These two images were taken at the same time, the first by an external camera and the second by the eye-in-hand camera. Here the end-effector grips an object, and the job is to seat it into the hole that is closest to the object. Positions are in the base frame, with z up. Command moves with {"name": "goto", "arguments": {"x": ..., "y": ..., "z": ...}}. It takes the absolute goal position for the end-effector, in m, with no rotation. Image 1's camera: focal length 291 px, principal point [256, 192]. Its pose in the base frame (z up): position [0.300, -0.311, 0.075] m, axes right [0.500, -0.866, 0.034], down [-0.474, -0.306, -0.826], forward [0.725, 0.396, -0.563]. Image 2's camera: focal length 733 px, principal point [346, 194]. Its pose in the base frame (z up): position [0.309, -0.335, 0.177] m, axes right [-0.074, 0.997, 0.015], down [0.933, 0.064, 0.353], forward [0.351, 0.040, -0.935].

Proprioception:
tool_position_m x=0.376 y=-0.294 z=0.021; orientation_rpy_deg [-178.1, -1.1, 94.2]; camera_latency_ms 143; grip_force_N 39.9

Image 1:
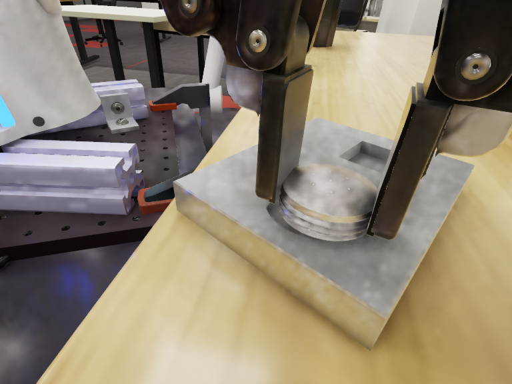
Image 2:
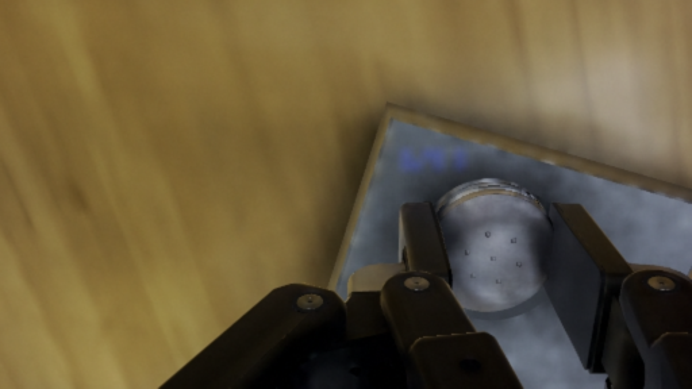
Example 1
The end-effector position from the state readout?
x=0.376 y=-0.294 z=0.021

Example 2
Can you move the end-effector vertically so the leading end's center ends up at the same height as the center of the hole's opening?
{"name": "goto", "arguments": {"x": 0.376, "y": -0.294, "z": 0.017}}
